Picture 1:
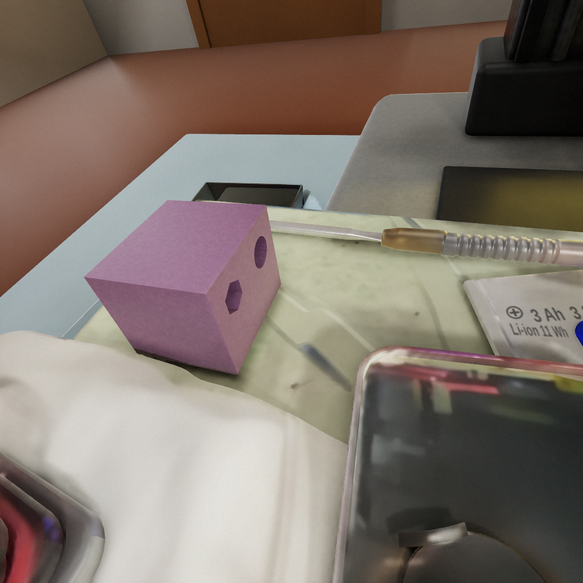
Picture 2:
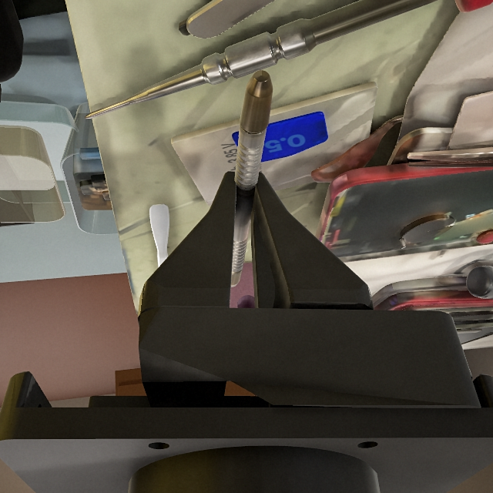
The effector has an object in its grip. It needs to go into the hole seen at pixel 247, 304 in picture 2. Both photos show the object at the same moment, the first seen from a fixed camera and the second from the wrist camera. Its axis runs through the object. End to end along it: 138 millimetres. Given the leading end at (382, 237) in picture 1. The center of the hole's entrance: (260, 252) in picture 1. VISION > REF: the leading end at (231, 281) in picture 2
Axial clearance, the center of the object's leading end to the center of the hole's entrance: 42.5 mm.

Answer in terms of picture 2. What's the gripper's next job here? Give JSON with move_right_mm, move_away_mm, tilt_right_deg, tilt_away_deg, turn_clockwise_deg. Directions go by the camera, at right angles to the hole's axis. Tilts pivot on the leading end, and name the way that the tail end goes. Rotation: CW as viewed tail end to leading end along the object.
{"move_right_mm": 10.3, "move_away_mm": 5.1, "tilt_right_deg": -1, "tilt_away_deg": 0, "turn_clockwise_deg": 0}
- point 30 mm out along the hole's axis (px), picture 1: (340, 259)
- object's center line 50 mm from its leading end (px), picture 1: (549, 249)
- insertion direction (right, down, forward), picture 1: [-0.95, -0.12, 0.30]
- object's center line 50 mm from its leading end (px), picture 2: (238, 236)
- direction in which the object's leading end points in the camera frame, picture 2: [-0.08, 0.44, 0.90]
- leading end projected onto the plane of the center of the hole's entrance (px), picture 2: (228, 309)
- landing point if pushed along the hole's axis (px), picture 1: (269, 229)
